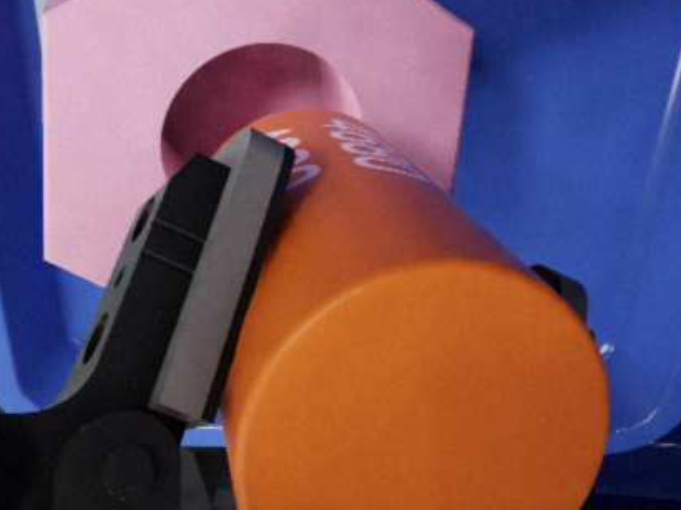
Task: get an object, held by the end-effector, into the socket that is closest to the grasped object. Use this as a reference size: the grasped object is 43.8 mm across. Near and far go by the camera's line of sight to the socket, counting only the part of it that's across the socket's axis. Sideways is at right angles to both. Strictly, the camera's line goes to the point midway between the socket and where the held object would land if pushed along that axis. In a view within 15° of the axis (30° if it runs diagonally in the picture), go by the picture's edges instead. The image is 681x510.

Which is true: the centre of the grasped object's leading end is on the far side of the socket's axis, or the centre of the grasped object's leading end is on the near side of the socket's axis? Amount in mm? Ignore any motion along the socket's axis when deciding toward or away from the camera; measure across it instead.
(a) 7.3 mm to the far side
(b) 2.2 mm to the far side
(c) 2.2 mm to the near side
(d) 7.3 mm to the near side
a
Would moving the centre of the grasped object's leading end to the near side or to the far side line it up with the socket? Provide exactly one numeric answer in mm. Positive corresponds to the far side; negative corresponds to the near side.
-7.3
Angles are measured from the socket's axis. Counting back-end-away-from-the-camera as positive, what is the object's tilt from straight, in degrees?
-5 degrees
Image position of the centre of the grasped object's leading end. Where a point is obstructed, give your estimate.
(303, 218)
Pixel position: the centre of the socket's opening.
(264, 143)
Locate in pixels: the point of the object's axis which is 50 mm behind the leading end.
(372, 341)
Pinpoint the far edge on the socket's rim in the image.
(307, 224)
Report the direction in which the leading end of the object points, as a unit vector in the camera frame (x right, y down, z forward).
[-0.21, -0.22, 0.95]
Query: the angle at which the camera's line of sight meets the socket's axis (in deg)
22 degrees
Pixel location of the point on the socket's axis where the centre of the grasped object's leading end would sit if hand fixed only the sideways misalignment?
(288, 187)
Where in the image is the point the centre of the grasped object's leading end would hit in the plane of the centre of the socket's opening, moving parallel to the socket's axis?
(278, 171)
